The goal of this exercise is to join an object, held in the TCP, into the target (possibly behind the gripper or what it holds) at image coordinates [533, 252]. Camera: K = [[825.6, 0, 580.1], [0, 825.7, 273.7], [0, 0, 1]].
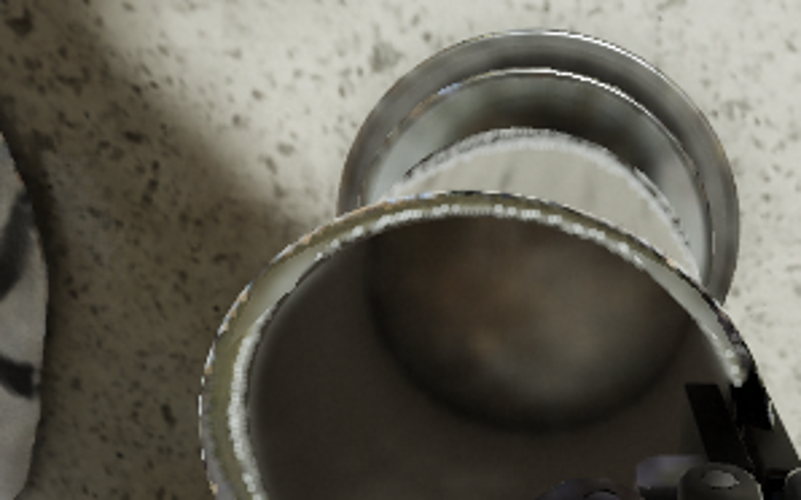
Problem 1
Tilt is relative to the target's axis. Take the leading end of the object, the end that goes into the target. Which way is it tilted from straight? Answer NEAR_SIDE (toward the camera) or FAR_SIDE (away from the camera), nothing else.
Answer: NEAR_SIDE

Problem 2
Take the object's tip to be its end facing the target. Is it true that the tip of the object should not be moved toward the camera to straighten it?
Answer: Yes

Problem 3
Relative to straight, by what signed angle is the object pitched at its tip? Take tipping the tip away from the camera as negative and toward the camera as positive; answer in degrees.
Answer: +3.7°
